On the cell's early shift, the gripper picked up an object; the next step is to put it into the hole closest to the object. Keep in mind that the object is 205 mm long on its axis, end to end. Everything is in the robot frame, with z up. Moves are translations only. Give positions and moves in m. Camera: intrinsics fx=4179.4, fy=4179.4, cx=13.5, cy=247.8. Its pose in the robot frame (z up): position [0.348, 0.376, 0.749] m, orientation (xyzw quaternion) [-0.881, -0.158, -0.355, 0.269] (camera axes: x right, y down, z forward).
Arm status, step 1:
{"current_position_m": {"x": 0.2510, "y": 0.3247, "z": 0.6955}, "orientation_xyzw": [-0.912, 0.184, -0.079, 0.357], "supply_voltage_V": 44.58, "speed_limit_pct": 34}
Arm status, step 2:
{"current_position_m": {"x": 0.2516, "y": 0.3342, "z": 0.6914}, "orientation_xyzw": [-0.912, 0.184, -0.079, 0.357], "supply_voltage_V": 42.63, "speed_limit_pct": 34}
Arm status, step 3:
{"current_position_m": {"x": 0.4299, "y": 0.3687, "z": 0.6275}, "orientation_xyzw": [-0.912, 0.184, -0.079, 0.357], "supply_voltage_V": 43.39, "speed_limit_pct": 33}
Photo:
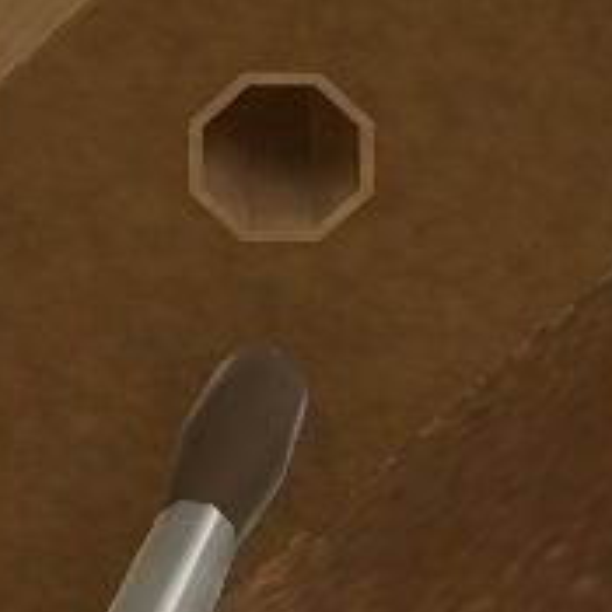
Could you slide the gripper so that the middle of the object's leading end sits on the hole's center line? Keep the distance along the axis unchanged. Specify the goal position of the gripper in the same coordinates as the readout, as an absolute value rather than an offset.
{"x": 0.4300, "y": 0.3688, "z": 0.6278}
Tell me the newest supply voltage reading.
43.39 V
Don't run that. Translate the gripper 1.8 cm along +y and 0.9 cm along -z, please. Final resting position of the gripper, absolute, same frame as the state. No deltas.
{"x": 0.4299, "y": 0.3867, "z": 0.6185}
